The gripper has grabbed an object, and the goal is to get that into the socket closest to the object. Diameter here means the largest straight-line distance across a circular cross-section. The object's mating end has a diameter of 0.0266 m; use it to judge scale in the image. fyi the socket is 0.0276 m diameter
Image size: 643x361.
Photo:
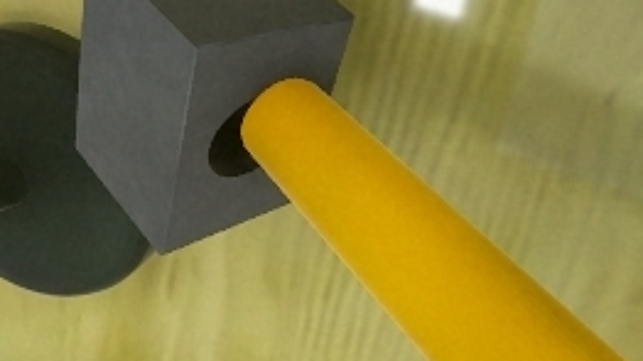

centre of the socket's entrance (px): (253, 136)
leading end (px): (277, 112)
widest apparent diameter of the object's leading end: 90 px
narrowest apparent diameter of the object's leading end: 52 px
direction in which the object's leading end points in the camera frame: [-0.67, -0.61, 0.43]
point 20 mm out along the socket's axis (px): (300, 184)
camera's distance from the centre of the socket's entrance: 19.2 cm

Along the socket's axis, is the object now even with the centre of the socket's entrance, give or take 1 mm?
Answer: yes
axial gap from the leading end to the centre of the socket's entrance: 0.8 mm
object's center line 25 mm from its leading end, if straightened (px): (337, 171)
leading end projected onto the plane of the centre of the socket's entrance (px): (275, 110)
